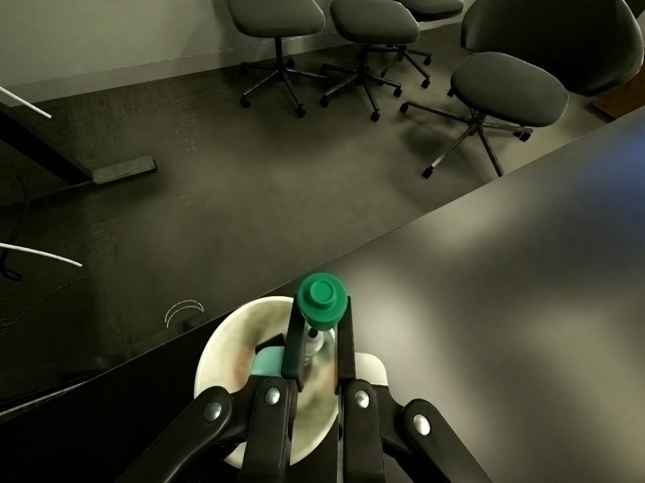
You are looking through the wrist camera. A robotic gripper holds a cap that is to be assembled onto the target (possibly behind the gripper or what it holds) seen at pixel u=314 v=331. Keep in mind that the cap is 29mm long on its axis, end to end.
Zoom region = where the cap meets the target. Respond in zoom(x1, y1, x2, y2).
zoom(290, 260, 390, 360)
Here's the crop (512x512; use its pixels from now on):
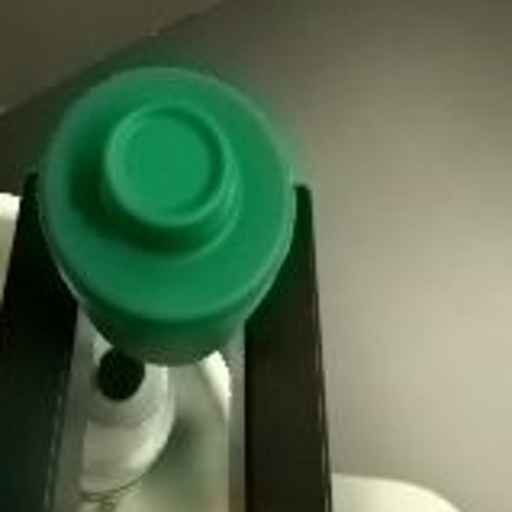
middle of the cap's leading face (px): (164, 268)
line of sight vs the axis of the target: 5 degrees
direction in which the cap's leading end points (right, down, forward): [-0.01, 0.55, 0.83]
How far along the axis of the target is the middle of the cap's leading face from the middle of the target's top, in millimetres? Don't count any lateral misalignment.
Can't tell exactly when looking along the axis: probably 24 to 38 mm. A side view would settle it.
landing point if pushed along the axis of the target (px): (144, 304)
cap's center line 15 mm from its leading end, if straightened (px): (179, 239)
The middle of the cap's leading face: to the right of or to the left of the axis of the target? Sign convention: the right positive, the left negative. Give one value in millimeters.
2.1
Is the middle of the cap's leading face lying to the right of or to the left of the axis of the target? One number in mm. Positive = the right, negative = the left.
2.1
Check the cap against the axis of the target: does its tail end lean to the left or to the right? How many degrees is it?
4 degrees left
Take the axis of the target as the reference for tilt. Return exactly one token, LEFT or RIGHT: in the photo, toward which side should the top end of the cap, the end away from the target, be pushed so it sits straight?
RIGHT
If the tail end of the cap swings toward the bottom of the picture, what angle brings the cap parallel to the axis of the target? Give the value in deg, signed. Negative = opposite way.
7
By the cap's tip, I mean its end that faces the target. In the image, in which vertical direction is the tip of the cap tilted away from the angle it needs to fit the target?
Down
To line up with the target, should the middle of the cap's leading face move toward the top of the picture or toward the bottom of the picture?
down
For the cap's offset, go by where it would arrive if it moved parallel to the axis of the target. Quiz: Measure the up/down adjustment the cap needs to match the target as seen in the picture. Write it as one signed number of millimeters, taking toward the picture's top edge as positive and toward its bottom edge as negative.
-6.3 mm
